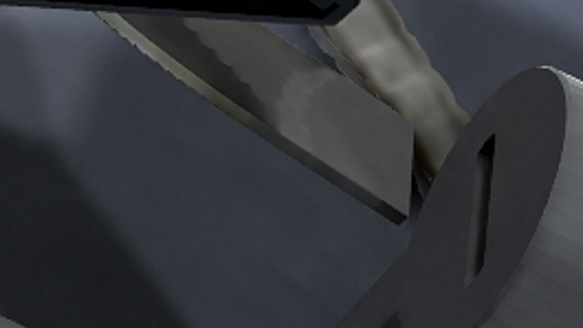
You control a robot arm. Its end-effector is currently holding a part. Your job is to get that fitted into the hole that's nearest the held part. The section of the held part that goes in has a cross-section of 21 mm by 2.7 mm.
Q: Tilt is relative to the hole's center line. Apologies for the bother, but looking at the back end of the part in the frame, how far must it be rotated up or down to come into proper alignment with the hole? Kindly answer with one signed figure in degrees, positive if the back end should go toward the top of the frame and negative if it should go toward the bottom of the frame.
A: -4°

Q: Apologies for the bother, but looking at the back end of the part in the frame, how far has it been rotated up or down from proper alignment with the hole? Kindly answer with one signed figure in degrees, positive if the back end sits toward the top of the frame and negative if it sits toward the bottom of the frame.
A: +4°
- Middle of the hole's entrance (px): (480, 208)
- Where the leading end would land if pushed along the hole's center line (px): (467, 202)
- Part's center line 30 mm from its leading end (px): (203, 58)

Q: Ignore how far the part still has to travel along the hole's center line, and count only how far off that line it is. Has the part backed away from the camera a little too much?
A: Yes

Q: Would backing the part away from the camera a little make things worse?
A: Yes
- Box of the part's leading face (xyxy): [404, 121, 416, 233]
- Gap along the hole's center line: 8 mm

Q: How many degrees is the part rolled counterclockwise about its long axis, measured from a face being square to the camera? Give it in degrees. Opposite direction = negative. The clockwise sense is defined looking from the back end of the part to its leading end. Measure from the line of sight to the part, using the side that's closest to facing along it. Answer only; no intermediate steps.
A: -31
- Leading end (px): (410, 176)

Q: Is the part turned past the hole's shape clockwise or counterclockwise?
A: counterclockwise

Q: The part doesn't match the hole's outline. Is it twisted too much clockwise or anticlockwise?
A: anticlockwise
